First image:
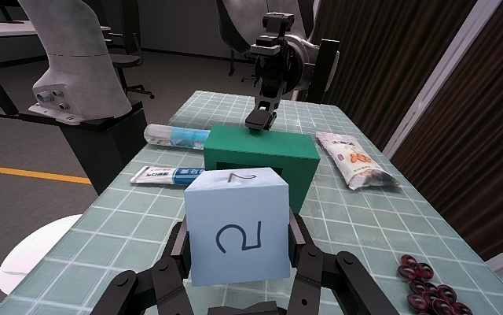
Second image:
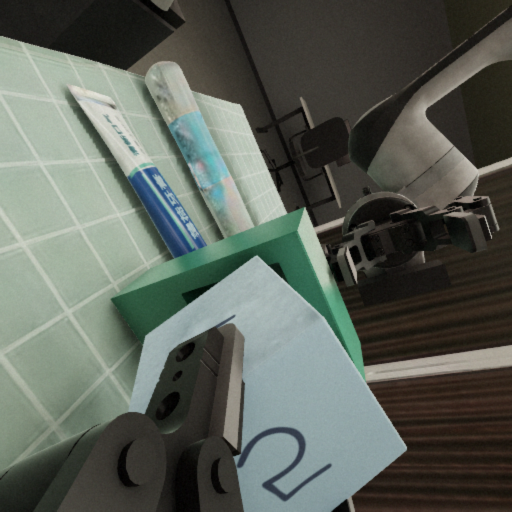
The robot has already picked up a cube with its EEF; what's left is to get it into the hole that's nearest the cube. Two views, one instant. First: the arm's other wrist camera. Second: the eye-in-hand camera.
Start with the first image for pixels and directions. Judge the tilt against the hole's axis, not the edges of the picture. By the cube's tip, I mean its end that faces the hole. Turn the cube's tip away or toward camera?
toward
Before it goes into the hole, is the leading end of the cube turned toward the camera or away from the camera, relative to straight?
away
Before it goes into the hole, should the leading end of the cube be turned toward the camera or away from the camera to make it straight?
toward
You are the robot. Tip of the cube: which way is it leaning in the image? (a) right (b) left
b
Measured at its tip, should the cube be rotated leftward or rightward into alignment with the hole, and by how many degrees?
Rightward, 3°
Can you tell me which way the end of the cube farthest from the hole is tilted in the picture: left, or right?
Right
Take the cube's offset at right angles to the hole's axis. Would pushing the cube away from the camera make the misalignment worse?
No
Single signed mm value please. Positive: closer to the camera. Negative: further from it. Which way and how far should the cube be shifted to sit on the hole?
-3
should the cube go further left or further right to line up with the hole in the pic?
further right
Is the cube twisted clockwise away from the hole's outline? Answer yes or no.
No
